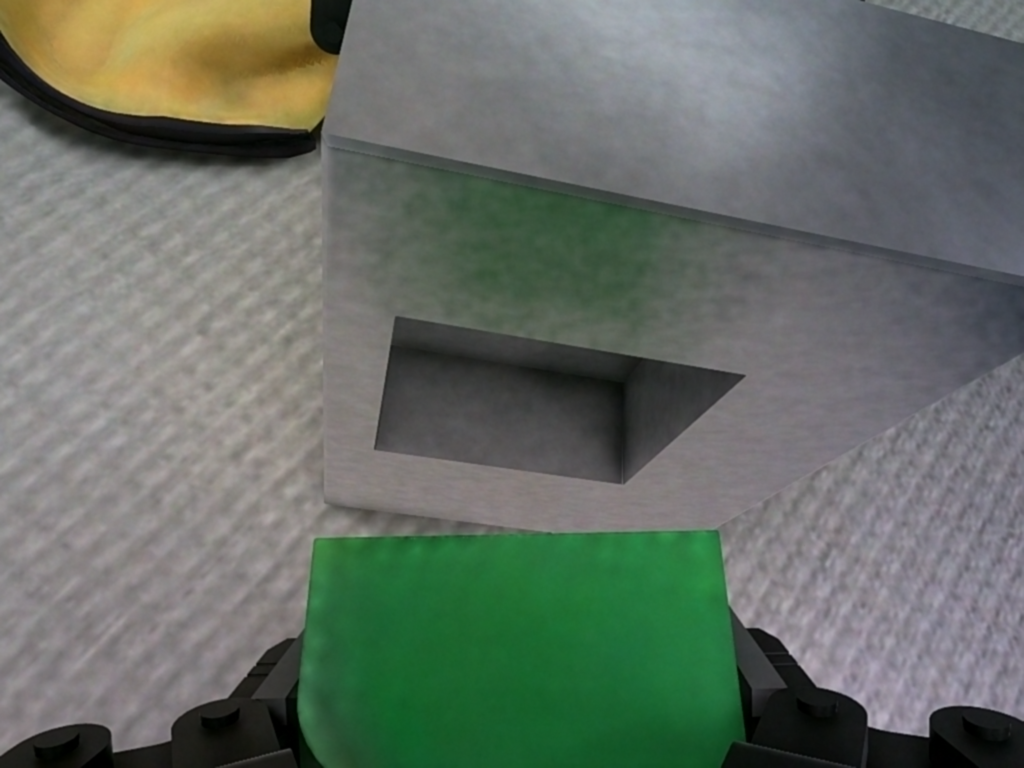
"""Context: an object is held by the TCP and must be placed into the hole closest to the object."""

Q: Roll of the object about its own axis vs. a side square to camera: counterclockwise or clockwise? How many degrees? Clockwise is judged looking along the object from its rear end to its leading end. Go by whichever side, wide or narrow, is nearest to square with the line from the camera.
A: counterclockwise, 2°

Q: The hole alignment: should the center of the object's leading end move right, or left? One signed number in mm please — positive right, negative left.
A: 0.6

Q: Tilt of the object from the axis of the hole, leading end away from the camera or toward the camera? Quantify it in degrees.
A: toward, 1°

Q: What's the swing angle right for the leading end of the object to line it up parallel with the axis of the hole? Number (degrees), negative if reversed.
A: 4

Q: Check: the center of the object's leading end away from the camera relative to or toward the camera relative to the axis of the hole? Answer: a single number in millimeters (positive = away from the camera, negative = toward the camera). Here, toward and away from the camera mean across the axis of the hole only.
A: 0.5

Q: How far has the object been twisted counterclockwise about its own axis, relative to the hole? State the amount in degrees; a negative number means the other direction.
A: 15

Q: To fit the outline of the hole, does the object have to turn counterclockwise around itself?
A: no

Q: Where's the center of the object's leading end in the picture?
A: (520, 575)

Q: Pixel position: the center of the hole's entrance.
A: (533, 417)

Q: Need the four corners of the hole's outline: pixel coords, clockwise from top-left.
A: (395, 315), (747, 375), (623, 484), (373, 450)

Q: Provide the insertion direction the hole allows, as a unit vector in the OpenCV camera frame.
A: [0.07, -0.89, 0.44]

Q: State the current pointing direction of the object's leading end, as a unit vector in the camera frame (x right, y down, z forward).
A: [-0.01, -0.90, 0.43]

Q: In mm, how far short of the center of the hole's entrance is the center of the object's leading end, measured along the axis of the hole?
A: 32.9 mm

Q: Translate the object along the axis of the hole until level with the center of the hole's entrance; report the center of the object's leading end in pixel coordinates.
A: (530, 418)
